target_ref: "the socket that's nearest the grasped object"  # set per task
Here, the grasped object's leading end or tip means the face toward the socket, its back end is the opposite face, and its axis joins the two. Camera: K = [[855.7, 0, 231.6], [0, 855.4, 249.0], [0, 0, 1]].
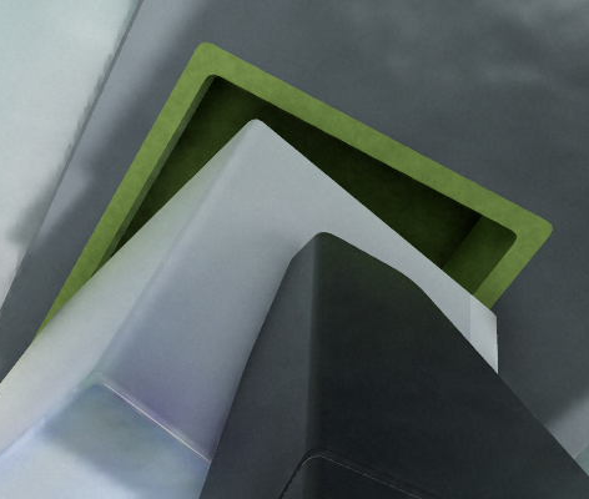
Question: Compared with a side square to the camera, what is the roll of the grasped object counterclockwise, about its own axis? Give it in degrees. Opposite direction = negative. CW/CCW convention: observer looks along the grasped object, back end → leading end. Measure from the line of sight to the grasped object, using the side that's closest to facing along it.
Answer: -22
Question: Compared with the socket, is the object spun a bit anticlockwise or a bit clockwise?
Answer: clockwise
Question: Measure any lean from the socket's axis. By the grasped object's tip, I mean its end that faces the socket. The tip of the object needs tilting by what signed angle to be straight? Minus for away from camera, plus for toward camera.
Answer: -5°
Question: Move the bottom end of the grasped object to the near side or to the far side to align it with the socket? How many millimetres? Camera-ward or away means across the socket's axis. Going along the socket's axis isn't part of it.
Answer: 0.0 mm
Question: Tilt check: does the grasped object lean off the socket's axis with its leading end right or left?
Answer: right
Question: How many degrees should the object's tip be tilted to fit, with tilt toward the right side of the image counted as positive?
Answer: -2°
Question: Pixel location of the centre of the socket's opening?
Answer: (264, 295)
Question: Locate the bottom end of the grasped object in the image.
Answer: (258, 315)
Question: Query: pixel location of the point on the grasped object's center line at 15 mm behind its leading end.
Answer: (225, 400)
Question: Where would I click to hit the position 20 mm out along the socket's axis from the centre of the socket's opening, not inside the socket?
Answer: (232, 394)
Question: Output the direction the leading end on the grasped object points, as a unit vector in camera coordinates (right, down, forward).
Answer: [0.25, -0.49, 0.84]
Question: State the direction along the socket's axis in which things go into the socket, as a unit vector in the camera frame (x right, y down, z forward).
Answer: [0.19, -0.43, 0.88]
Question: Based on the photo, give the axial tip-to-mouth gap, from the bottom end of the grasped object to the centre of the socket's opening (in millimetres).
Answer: 4.6
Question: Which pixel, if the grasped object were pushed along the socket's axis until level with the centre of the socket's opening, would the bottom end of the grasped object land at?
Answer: (265, 296)
